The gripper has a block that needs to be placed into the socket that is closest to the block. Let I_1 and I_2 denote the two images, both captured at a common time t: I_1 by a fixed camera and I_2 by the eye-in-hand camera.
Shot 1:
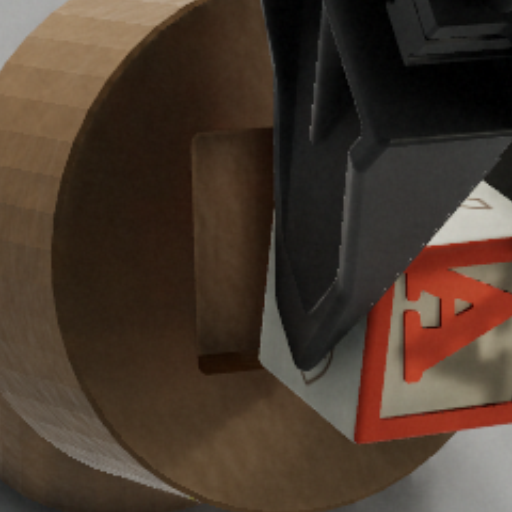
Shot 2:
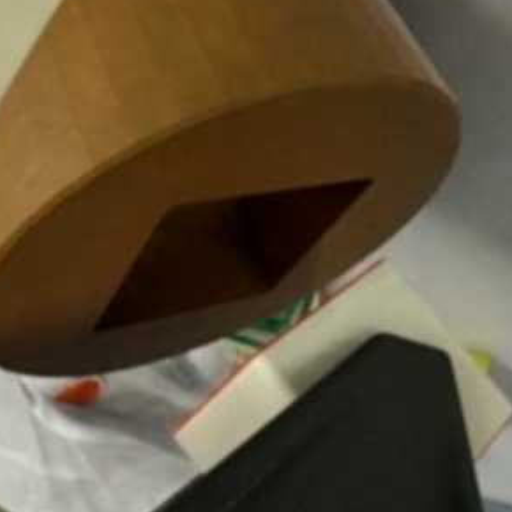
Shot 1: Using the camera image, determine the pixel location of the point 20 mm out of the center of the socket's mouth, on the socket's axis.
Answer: (368,259)

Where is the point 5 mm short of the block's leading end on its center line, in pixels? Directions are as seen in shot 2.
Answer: (298,372)

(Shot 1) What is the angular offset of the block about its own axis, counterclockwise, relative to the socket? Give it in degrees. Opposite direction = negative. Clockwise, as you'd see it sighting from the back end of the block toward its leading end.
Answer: 1

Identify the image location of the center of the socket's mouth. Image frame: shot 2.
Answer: (229,257)

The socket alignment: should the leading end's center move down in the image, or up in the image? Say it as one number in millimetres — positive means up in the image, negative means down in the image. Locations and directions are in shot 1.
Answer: 0.4

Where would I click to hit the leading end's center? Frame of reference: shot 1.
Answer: (355,259)

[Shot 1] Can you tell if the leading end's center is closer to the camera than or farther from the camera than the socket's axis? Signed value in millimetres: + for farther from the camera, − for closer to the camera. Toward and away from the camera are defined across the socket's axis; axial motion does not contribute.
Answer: 0.4

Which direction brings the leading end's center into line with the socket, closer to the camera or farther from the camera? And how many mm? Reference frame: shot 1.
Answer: closer, 0.4 mm

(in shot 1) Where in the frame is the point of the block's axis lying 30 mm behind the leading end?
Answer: (456,340)

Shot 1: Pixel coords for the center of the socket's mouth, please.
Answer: (301,245)

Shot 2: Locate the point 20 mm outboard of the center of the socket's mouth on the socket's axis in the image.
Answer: (285,374)

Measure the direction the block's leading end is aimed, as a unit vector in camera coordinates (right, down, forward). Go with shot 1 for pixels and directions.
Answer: [-0.52, -0.39, 0.76]

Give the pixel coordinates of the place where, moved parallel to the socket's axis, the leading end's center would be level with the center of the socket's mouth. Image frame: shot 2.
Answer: (232,256)

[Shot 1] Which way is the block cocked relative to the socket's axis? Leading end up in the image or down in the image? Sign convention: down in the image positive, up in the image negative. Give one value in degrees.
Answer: -16

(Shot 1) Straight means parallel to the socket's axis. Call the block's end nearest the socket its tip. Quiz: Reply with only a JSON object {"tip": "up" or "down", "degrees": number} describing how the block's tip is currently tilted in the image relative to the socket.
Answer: {"tip": "up", "degrees": 16}

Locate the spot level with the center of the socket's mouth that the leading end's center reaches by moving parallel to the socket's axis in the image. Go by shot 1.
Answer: (303,248)

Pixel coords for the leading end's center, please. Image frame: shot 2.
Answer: (276,346)

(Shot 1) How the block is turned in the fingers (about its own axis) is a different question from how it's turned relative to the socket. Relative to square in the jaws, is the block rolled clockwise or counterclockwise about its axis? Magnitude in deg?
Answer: counterclockwise, 1 deg

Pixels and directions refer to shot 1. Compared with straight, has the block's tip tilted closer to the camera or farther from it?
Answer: Closer to the camera.

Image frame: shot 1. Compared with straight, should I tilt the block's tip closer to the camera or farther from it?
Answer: Farther from the camera.
